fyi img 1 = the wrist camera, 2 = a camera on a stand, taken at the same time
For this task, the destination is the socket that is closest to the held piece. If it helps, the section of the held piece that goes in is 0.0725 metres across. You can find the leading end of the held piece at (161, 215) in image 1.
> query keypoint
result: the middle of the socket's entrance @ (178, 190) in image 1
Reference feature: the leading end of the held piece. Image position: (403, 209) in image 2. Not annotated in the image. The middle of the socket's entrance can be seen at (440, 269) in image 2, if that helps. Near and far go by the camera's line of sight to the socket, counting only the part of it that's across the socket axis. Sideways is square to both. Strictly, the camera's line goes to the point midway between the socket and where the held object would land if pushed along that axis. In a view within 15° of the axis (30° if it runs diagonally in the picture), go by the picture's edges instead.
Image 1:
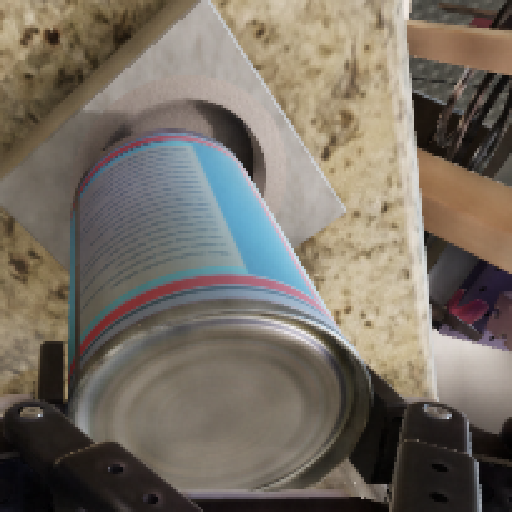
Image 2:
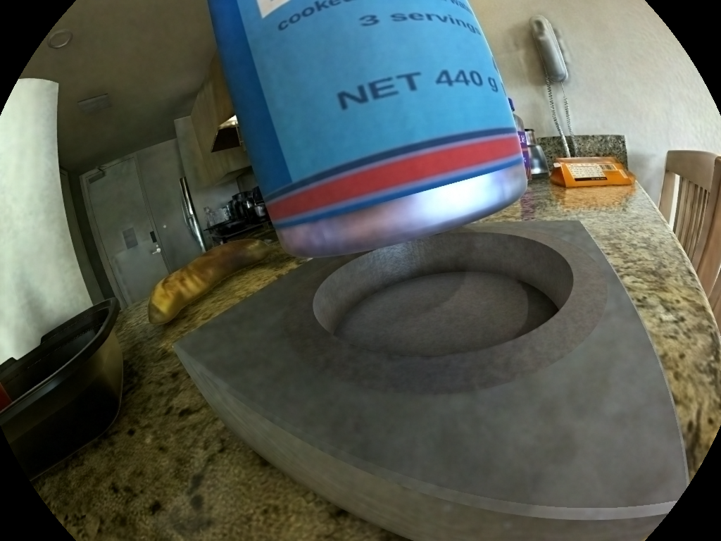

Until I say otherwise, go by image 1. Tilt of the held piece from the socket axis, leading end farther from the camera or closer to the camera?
closer
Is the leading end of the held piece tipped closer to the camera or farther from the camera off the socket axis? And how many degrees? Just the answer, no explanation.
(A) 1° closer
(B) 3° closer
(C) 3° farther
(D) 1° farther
B
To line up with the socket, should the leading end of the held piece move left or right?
right
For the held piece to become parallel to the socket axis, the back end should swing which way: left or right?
right
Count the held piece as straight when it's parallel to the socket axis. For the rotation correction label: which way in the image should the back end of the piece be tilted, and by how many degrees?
Right, 3°
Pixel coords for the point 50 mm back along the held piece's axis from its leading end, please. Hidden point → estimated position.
(178, 285)
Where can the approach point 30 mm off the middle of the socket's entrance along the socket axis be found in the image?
(192, 218)
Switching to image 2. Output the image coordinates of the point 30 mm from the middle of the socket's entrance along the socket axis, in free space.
(422, 162)
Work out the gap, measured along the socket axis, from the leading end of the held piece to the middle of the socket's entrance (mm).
17.4 mm
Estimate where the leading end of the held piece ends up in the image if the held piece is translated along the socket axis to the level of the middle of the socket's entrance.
(413, 264)
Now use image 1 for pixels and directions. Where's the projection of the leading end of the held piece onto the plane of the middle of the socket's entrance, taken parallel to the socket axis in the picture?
(155, 199)
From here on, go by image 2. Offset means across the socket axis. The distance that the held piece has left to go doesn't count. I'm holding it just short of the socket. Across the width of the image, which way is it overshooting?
To the left.
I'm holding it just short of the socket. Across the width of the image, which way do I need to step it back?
To the right.
